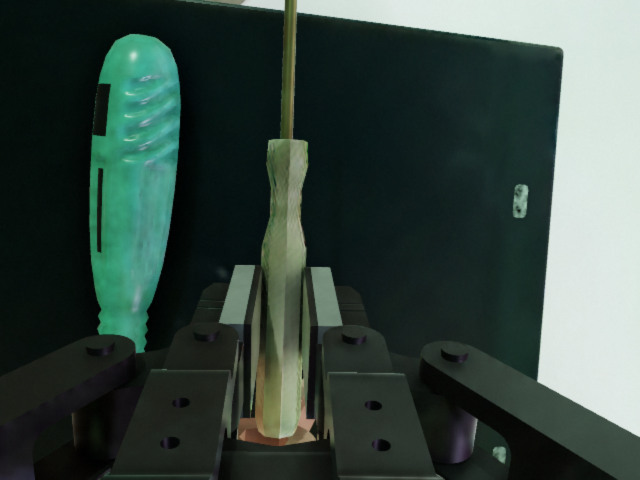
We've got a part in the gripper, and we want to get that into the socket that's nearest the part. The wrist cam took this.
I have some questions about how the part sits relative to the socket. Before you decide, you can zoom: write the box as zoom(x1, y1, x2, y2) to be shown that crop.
zoom(140, 230, 390, 480)
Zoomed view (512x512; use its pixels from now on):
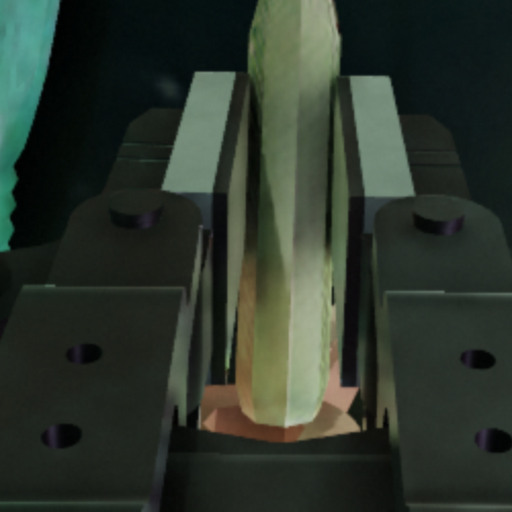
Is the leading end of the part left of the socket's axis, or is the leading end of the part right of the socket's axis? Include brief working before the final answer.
Leading end at (281, 411), socket at (254, 425)
Gap along the axis ≈ 2.1 mm
Pushed straight in, it lands at (279, 427)
Its miss has a component of 25.2 px right
Scale that way ≈ 7.81 px/mm
Offset = 25.2 / 7.81 = 3.2 mm
Answer: Right
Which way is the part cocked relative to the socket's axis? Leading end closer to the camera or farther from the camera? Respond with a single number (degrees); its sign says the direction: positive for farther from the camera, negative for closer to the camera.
-2
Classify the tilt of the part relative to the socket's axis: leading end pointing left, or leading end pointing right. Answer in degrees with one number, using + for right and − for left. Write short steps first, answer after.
Leading end at (281, 411)
50 mm back along its center line: (292, 22)
If it were straight, that would be at (323, 25)
The difference has a component of 30.9 px left
At about 7.98 px/mm, that's 30.9 / 7.98 = 3.9 mm
Its back end leans asin(3.9 / 50) = 4° that way, so its leading end points right
Answer: 4
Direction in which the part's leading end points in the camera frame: [-0.03, 1.00, 0.06]
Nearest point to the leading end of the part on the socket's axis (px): (256, 409)
